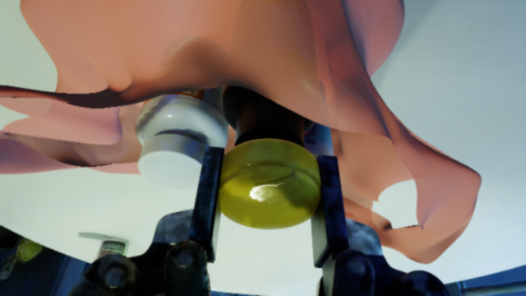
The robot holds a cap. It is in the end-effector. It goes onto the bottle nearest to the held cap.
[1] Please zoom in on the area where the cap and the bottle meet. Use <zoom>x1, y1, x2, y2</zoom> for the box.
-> <zoom>170, 50, 360, 240</zoom>
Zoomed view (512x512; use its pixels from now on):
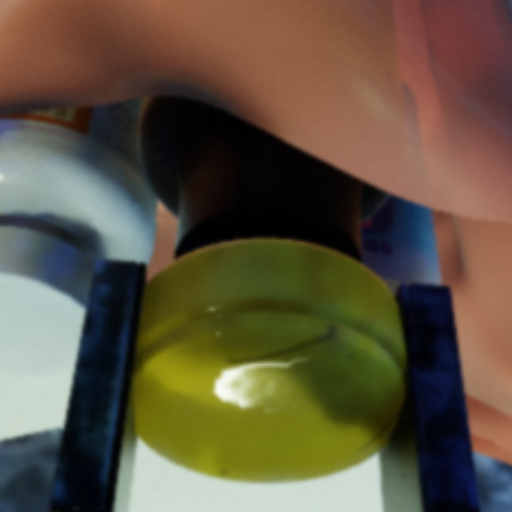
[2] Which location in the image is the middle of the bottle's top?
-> [267, 268]
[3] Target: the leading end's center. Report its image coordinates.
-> [266, 332]
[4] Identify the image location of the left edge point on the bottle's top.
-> [172, 265]
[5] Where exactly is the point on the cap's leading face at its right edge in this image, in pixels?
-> [400, 335]
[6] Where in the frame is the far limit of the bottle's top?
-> [265, 322]
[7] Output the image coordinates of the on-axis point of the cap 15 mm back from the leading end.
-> [265, 418]
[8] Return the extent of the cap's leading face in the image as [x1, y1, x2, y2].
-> [131, 238, 401, 406]
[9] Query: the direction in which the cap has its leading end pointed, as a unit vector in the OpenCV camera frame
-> [0.02, -0.73, 0.68]
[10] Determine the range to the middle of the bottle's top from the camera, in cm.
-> 14.5 cm
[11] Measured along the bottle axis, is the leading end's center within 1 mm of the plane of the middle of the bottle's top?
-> no
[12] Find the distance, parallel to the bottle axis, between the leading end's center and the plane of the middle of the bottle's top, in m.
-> 0.0173 m
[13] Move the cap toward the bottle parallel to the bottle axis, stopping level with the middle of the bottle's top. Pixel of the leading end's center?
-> [268, 242]
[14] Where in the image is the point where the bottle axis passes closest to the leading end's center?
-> [264, 356]
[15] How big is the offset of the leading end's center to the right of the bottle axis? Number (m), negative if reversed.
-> 0.0001
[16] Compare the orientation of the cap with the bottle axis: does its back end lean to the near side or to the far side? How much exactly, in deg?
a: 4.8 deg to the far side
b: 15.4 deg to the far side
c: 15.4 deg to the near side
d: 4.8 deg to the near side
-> d
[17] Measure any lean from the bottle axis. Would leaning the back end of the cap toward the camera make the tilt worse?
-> Yes
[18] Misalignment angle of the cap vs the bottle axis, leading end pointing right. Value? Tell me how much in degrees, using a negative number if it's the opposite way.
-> -0.9
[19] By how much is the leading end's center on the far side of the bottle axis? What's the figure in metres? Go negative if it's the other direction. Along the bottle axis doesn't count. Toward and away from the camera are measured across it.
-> -0.0068
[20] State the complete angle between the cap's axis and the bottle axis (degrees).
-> 4.9 deg
